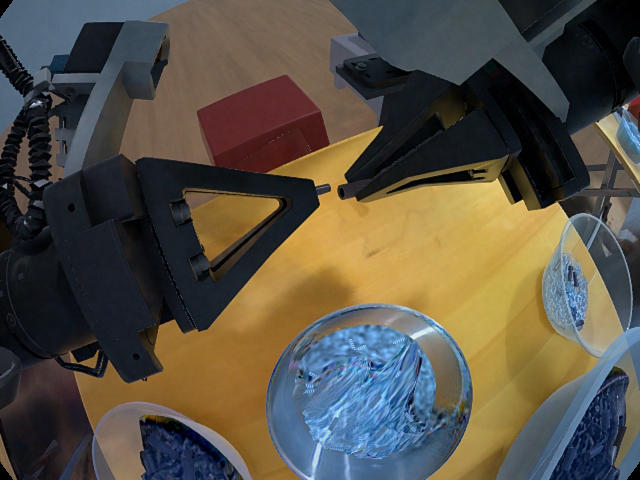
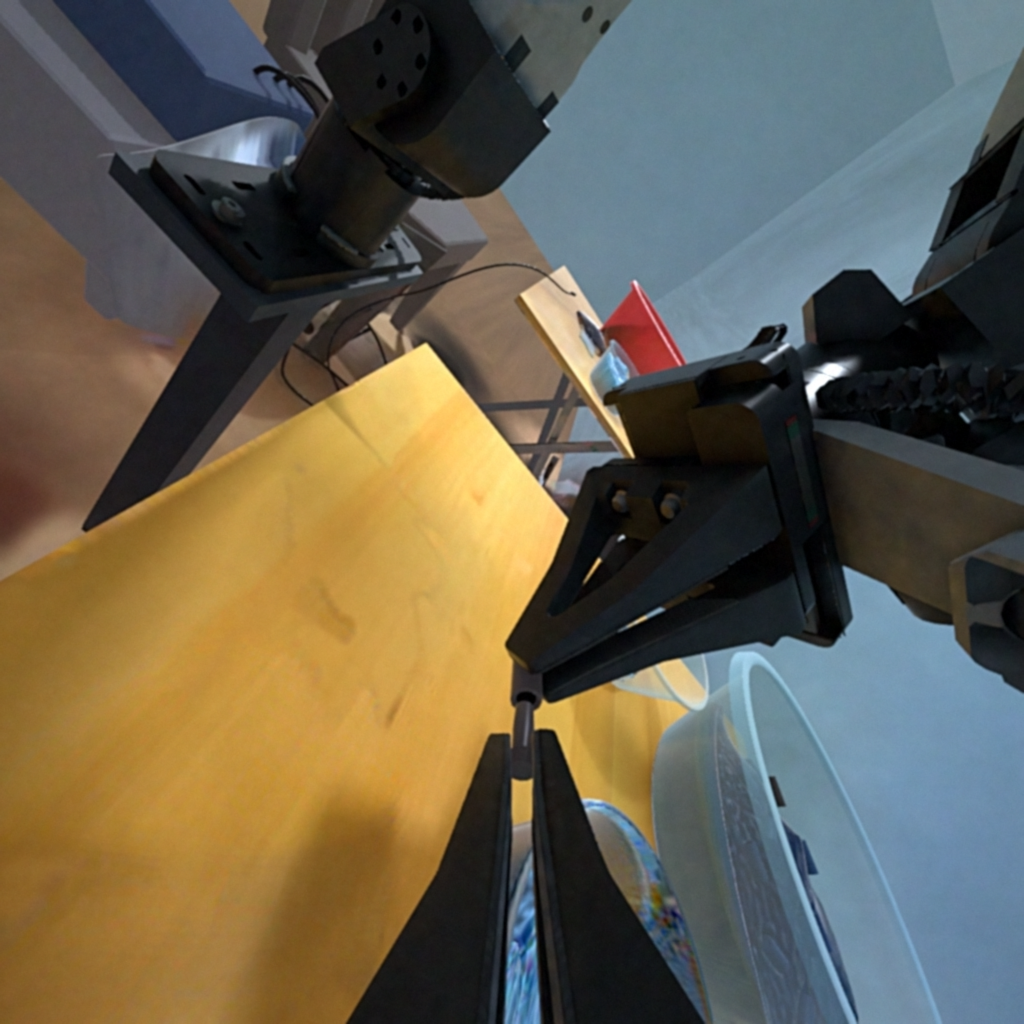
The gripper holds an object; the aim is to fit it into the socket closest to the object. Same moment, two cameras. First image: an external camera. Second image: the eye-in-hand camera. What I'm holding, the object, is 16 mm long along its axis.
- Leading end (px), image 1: (329, 187)
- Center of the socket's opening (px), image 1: (341, 192)
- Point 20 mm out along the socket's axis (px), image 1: (307, 201)
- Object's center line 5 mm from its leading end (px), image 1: (320, 189)
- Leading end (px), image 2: (524, 708)
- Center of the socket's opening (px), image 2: (526, 700)
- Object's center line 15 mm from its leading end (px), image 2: (521, 766)
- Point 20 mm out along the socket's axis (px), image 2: (523, 771)
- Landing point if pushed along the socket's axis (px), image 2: (525, 688)
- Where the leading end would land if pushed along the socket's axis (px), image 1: (339, 185)
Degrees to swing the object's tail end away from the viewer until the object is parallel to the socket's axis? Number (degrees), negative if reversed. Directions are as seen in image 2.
-3
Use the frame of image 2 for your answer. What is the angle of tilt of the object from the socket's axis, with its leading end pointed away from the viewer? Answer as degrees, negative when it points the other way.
-3
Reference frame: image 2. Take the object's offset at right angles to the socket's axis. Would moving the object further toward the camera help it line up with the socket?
No
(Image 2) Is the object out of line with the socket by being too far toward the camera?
Yes
